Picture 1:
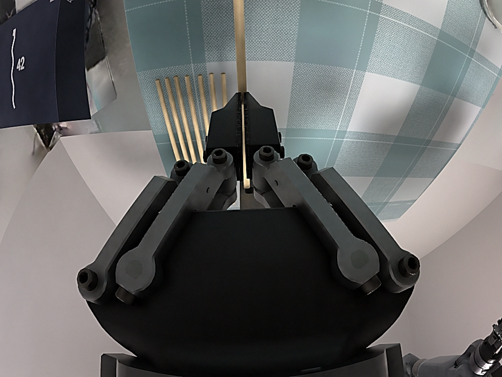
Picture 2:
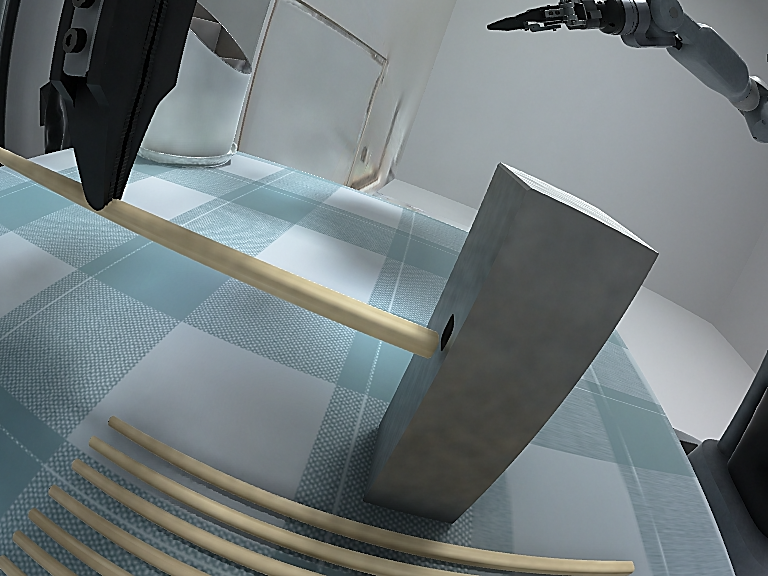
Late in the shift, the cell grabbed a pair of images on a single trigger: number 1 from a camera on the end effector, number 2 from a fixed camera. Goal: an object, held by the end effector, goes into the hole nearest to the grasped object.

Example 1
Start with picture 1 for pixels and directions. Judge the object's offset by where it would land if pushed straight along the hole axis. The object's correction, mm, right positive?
2 mm
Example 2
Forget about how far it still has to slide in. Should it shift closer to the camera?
Yes
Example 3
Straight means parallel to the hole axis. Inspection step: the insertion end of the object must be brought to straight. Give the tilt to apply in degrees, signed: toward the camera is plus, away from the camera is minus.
3°
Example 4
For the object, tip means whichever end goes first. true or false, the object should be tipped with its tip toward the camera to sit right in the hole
true
